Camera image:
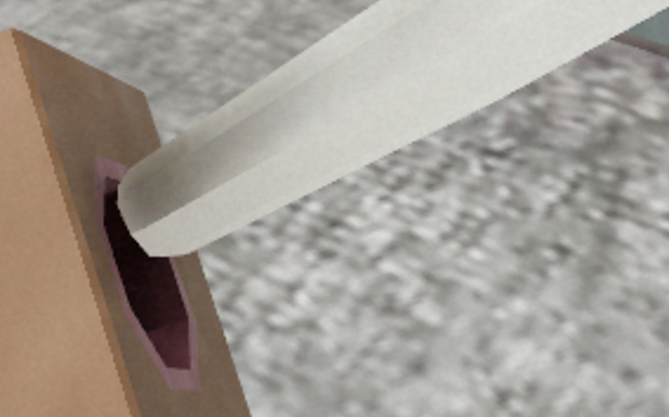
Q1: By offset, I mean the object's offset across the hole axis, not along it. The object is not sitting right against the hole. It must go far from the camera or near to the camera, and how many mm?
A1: Far from the camera, by 3.2 mm.

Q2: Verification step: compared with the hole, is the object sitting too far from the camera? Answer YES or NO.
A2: NO

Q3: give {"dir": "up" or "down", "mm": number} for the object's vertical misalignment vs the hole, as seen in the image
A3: {"dir": "up", "mm": 3.7}

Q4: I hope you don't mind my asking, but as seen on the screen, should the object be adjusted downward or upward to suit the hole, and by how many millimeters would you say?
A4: Downward, 3.7 mm

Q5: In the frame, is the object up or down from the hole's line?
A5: It's up from the line in the frame.

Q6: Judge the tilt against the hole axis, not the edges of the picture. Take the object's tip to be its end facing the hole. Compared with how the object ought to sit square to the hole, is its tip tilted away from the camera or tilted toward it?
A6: Away from the camera

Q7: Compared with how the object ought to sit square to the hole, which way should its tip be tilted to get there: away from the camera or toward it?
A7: Toward it

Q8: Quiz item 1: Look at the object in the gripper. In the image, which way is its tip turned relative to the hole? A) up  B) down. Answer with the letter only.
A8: B
